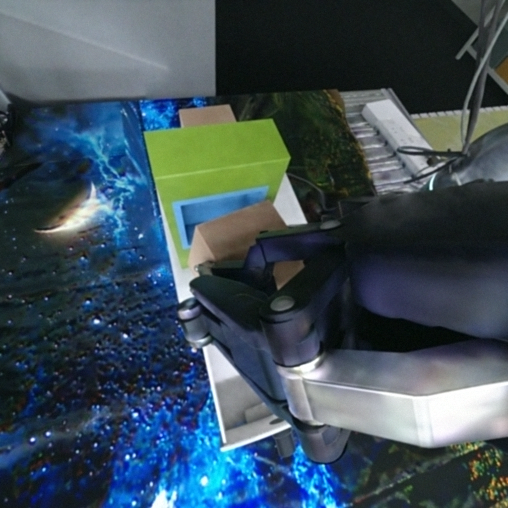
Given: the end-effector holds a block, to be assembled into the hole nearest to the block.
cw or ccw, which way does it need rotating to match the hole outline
ccw
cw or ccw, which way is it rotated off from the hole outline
cw
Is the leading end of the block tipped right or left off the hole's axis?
left
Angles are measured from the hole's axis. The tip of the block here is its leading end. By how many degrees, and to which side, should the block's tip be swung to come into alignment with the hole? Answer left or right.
13 degrees, right
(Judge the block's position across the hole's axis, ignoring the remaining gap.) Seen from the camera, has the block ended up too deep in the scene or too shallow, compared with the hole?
Too shallow
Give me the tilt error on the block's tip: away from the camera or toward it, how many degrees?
Toward the camera, 7°
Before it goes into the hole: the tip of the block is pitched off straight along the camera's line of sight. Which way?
Toward the lens
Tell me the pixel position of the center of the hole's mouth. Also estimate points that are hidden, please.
(221, 221)
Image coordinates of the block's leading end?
(225, 233)
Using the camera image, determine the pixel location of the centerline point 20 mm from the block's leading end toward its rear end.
(239, 255)
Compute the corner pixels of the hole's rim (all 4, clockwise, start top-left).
(180, 205), (261, 191), (250, 232), (188, 245)
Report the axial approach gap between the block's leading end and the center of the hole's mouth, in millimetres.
17.7 mm
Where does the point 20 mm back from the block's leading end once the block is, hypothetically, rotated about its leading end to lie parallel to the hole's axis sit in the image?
(232, 257)
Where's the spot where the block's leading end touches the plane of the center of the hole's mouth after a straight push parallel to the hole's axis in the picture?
(219, 213)
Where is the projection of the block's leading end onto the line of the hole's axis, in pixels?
(227, 240)
